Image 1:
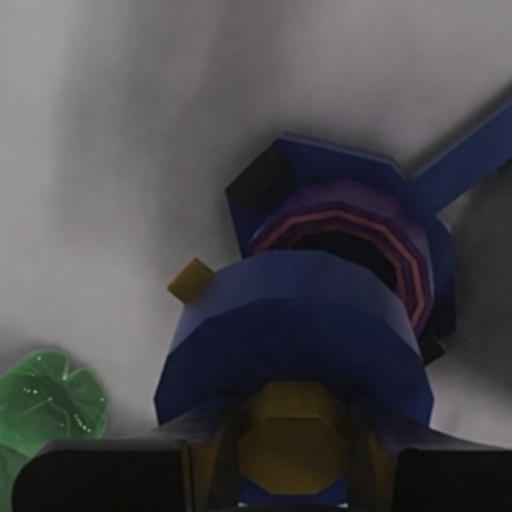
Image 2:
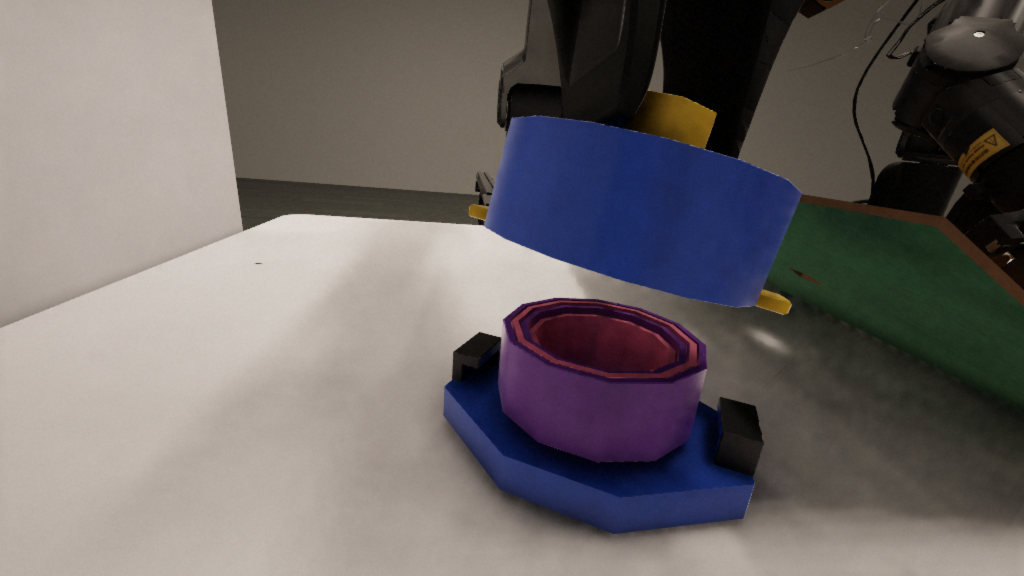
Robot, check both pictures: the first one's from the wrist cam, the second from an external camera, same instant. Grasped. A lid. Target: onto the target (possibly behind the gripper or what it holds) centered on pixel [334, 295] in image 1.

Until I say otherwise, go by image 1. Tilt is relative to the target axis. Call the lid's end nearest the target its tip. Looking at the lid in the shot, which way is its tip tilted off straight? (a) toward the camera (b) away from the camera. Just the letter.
b
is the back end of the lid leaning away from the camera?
no
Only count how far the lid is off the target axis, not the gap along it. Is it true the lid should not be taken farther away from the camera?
Yes
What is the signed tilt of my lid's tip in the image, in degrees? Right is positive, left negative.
-11°
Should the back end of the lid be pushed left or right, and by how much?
Left, 11°
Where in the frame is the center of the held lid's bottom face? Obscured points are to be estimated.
(294, 362)
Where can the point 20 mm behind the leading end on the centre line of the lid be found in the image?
(293, 405)
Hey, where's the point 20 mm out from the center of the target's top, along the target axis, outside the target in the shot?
(324, 327)
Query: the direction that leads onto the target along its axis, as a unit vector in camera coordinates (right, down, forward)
[0.23, -0.58, 0.78]
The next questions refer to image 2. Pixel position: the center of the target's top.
(602, 331)
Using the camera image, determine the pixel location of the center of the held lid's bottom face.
(611, 258)
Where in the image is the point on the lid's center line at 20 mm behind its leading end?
(635, 185)
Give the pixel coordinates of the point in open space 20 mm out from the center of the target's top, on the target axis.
(612, 270)
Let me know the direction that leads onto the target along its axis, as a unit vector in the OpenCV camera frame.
[-0.08, 0.95, 0.31]
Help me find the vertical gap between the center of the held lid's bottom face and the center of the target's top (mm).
26.2 mm
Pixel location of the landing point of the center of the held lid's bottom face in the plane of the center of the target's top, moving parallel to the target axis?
(597, 346)
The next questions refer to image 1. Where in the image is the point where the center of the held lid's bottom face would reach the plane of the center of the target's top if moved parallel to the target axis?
(310, 317)
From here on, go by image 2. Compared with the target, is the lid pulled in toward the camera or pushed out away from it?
Pulled in
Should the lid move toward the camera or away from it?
away
